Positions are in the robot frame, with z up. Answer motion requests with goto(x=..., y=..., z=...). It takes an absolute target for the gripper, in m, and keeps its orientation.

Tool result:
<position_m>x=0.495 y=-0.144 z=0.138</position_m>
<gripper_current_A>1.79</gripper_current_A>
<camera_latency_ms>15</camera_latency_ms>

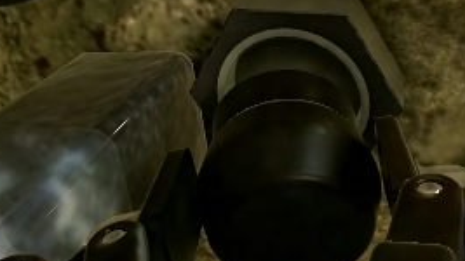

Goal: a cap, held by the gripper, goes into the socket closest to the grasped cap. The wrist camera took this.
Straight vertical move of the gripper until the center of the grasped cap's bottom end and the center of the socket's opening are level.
goto(x=0.495, y=-0.144, z=0.126)
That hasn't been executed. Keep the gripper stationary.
goto(x=0.495, y=-0.144, z=0.138)
